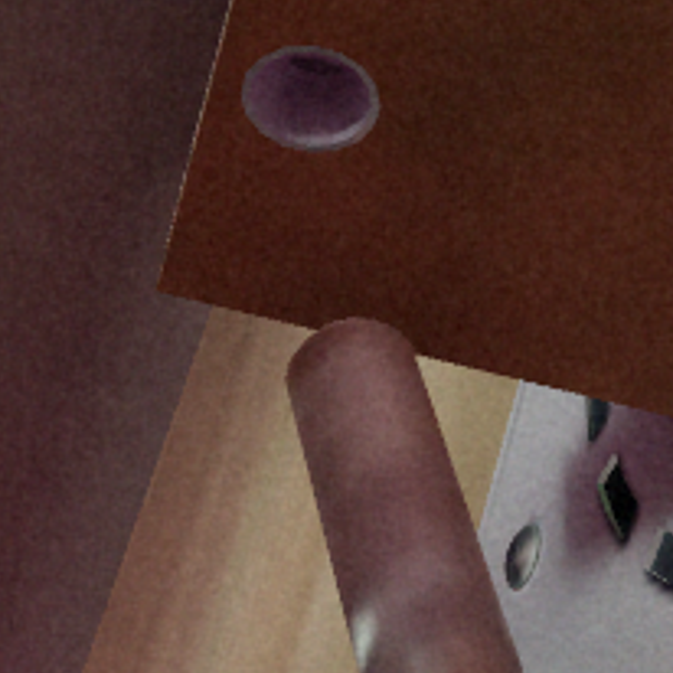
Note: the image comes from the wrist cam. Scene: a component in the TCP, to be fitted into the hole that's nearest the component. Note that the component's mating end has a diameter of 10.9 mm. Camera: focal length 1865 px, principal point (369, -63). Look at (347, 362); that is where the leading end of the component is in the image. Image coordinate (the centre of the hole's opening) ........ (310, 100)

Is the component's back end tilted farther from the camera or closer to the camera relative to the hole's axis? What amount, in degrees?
closer, 7°

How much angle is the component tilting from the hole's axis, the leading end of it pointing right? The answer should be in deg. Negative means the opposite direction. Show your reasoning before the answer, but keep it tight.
Leading end at (347, 362)
20 mm back along its center line: (402, 545)
If it were straight, that would be at (320, 565)
The difference has a component of 77.1 px right
At about 13.31 px/mm, that's 77.1 / 13.31 = 5.8 mm
Its back end leans asin(5.8 / 20) = 17° that way, so its leading end points left
Answer: -17

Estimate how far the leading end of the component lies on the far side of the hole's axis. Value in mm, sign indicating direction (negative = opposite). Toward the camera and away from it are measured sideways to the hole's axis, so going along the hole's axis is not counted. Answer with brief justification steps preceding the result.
Leading end at (347, 362), hole at (310, 100)
Gap along the axis ≈ 28.9 mm
Pushed straight in, it lands at (378, 133)
Its miss has a component of 22.7 px farther from the camera
Scale that way ≈ 7.83 px/mm
Offset = 22.7 / 7.83 = 2.9 mm
Answer: 2.9
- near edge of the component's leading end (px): (354, 311)
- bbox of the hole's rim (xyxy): [249, 52, 371, 146]
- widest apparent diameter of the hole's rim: 123 px
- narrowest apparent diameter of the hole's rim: 92 px
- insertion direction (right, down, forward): [0.09, -0.58, 0.81]
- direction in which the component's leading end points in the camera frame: [-0.21, -0.50, 0.84]
